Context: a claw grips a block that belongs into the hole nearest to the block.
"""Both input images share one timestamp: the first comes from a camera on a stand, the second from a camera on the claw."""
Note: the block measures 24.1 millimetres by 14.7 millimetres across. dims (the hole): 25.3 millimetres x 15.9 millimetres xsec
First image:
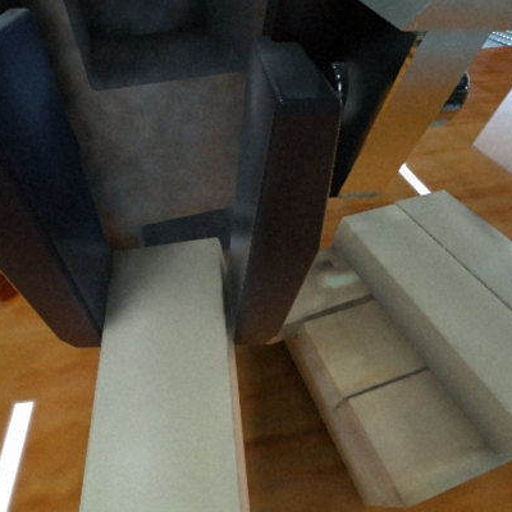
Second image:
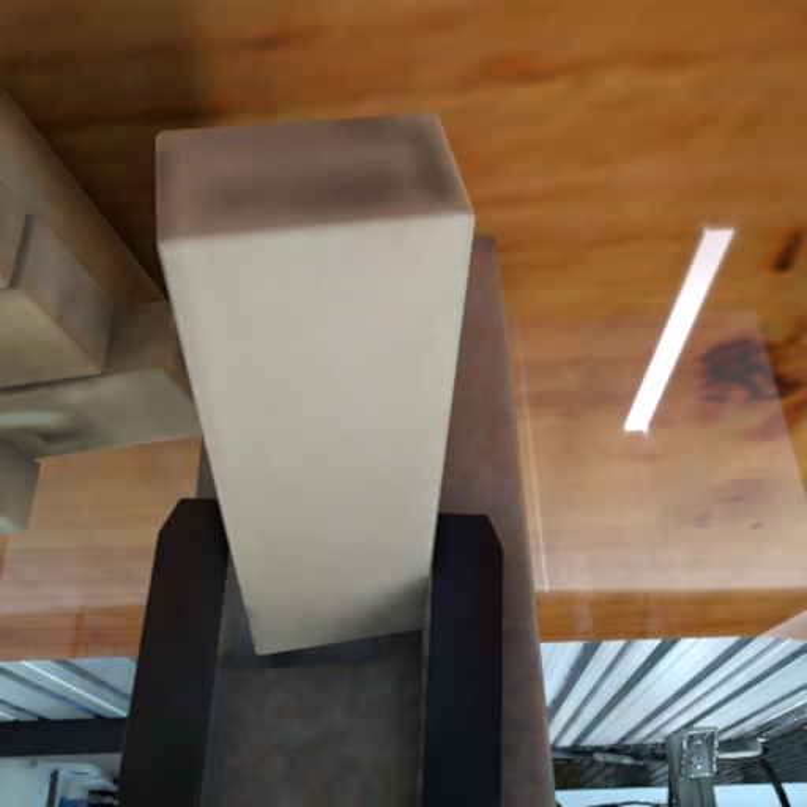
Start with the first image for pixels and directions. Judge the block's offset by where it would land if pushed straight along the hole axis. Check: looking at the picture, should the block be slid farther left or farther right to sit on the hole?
Farther right

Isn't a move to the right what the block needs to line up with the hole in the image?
Yes

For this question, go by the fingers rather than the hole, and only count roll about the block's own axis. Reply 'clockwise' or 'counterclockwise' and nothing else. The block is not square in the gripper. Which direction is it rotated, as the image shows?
counterclockwise

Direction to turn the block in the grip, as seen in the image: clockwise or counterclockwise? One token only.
clockwise

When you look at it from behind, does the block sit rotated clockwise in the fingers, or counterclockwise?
counterclockwise

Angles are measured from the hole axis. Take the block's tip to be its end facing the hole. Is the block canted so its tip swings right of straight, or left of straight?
Right

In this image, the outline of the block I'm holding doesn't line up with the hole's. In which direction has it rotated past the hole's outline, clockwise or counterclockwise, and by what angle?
Counterclockwise, 10°.

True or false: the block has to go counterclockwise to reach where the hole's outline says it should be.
False.

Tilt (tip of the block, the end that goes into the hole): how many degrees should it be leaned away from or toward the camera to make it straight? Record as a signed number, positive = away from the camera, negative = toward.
9°

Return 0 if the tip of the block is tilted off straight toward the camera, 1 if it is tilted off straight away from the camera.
0

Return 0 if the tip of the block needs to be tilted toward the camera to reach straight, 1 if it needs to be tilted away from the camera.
1
